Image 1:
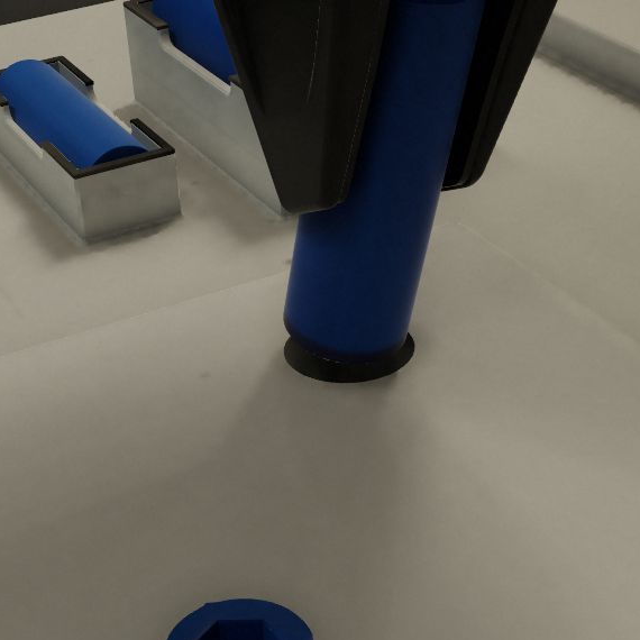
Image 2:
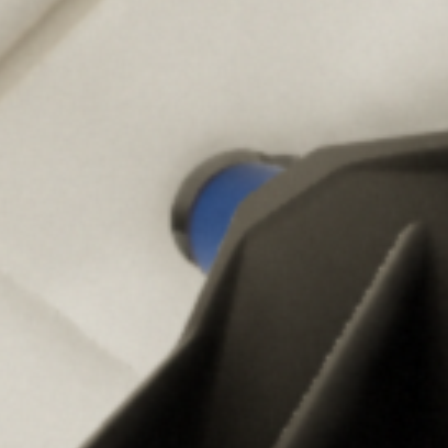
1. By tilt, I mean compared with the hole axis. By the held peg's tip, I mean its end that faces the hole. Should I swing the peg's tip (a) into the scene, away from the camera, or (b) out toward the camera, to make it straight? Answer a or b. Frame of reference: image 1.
b
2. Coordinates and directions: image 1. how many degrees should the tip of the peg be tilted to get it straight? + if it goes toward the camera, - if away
+9°
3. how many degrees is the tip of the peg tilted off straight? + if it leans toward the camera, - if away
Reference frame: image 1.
-9°
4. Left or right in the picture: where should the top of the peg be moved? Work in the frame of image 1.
Left
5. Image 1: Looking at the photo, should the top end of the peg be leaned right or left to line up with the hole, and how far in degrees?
Left, 11°
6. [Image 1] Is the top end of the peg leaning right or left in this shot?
Right.
